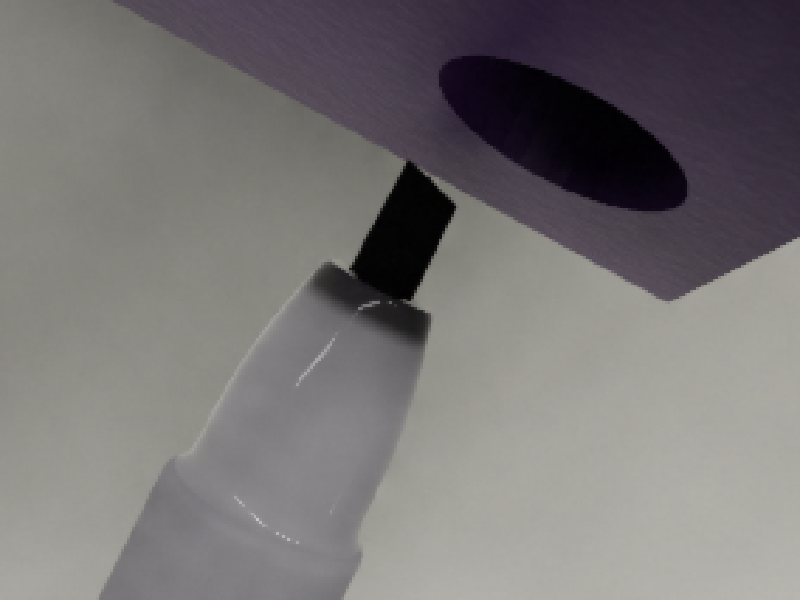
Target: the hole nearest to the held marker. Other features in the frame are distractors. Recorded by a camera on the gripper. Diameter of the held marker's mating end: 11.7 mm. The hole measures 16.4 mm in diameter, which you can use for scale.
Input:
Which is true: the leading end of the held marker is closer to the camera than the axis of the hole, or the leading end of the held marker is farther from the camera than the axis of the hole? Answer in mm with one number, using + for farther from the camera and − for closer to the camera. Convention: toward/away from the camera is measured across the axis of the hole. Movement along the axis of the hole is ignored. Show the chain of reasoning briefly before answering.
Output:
Leading end at (436, 174), hole at (561, 139)
Gap along the axis ≈ 2.1 mm
Pushed straight in, it lands at (450, 148)
Its miss has a component of 60.8 px farther from the camera
Scale that way ≈ 5.06 px/mm
Offset = 60.8 / 5.06 = 12.0 mm
So: 12.0
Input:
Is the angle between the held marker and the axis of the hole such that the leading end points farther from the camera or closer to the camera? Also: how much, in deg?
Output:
15° closer
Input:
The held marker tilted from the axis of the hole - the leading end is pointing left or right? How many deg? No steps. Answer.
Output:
0°
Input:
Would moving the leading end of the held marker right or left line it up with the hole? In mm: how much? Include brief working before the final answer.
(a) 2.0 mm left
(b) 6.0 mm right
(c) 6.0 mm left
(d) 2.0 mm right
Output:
Leading end at (436, 174), hole at (561, 139)
Gap along the axis ≈ 2.1 mm
Pushed straight in, it lands at (450, 148)
Its miss has a component of 93.6 px left
Scale that way ≈ 15.56 px/mm
Offset = 93.6 / 15.56 = 6.0 mm
So: b
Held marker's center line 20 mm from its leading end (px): (309, 425)
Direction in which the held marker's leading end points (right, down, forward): [0.46, -0.86, -0.21]
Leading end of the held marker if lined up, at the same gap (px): (545, 169)
